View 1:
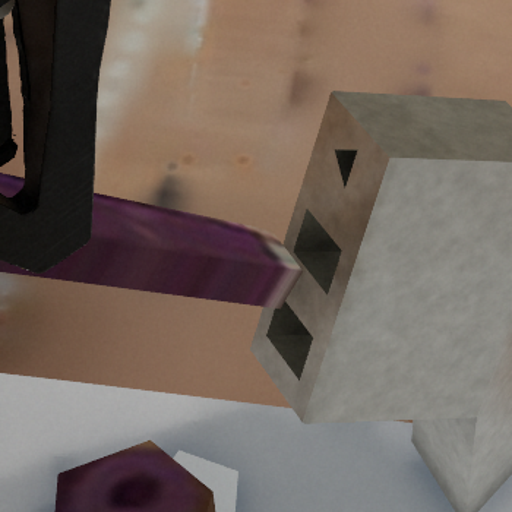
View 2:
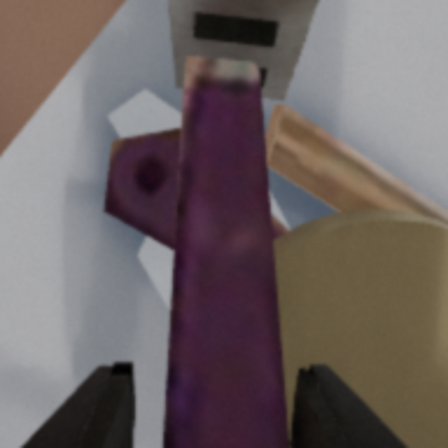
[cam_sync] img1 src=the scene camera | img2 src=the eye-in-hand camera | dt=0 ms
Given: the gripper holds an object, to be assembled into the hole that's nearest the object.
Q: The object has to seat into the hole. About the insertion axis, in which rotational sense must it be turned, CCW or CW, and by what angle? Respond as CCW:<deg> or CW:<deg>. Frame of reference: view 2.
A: CCW:3
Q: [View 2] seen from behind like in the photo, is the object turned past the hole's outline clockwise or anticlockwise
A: clockwise
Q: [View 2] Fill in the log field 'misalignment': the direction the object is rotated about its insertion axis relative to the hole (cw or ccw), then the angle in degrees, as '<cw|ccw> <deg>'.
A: cw 3
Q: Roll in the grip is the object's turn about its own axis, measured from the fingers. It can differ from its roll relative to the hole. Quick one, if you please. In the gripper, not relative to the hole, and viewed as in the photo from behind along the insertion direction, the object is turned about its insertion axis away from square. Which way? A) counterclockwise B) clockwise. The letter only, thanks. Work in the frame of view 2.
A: B
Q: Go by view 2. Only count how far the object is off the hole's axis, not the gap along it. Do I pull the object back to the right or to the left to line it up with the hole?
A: right
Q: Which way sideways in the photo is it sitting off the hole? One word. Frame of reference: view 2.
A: left
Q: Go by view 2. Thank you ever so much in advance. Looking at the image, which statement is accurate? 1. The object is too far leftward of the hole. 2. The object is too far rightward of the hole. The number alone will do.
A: 1
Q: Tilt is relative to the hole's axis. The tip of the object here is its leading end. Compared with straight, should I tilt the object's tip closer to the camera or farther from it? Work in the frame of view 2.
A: Closer to the camera.
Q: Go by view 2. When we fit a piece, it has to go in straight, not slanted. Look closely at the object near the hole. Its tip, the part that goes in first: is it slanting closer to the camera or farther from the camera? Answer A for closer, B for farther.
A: B
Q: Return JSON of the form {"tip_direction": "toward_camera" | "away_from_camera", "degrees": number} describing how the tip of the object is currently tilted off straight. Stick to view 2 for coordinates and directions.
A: {"tip_direction": "away_from_camera", "degrees": 13}
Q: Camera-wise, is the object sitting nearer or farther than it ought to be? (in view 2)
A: farther
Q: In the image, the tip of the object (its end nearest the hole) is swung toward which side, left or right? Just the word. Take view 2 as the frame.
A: left
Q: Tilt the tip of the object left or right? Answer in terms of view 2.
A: Right
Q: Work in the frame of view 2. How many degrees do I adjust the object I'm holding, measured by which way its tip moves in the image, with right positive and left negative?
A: 7°
